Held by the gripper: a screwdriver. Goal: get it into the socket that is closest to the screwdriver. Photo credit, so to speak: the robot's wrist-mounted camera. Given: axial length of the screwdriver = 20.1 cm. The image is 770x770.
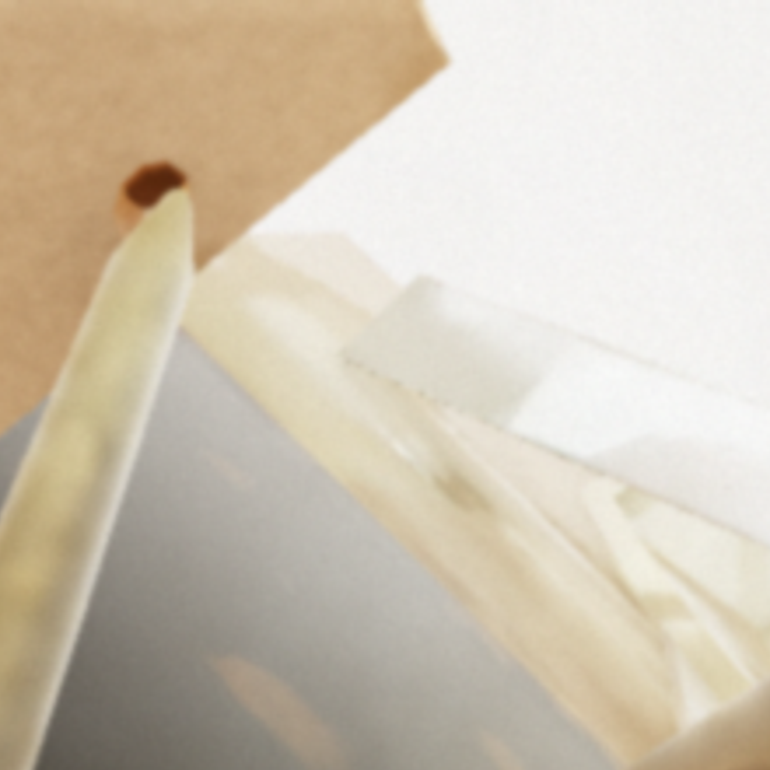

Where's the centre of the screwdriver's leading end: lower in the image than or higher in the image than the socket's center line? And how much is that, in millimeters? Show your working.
Leading end at [176, 202], socket at [151, 206]
Gap along the axis ≈ 30.2 mm
Pushed straight in, it lands at [179, 131]
Its miss has a component of 77.3 px up in the image
Scale that way ≈ 12.6 px/mm
Offset = 77.3 / 12.6 = 6.1 mm
Answer: Higher, 6.1 mm
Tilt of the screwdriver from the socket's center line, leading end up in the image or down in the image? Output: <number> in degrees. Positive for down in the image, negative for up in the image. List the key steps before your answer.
Leading end at [176, 202]
50 mm back along its center line: [6, 671]
If it were straight, that would be at [161, 497]
The difference has a component of 208.3 px down in the image
At about 20.78 px/mm, that's 208.3 / 20.78 = 10.0 mm
Its rear end leans asin(10.0 / 50) = 12° that way, so its leading end points up in the image
Answer: -12
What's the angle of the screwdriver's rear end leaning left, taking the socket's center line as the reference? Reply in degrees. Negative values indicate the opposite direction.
5
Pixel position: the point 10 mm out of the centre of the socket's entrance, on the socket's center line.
[148, 230]
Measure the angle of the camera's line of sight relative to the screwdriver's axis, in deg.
22°
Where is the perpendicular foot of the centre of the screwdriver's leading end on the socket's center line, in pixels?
[140, 293]
